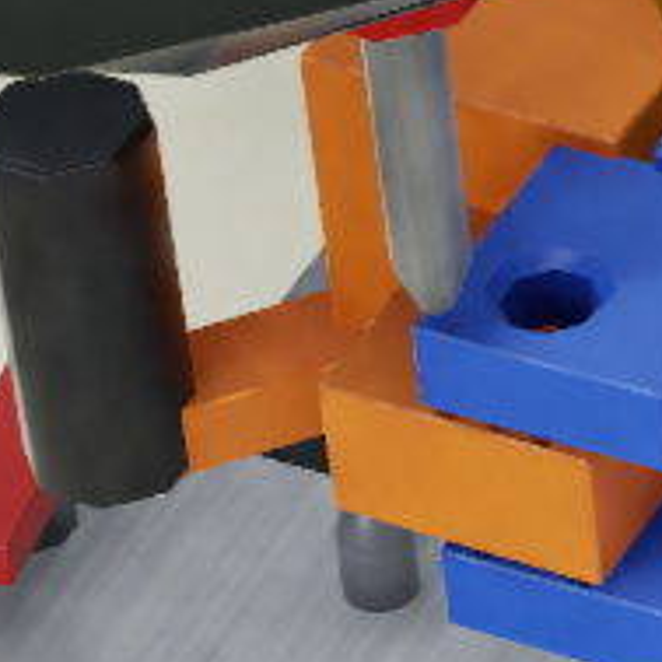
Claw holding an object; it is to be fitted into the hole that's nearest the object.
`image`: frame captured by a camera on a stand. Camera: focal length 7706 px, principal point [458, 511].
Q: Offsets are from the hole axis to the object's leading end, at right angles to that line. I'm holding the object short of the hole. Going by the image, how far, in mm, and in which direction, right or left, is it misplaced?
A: 9 mm, left
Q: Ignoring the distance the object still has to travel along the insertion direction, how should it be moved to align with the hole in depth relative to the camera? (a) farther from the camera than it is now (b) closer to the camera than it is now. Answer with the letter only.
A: a
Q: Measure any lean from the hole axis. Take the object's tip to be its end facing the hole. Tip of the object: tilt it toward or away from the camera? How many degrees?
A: Toward, 3.1°
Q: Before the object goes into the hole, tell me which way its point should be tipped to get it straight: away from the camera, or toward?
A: Toward
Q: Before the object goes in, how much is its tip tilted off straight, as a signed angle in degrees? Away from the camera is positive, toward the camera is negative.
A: +3.1°
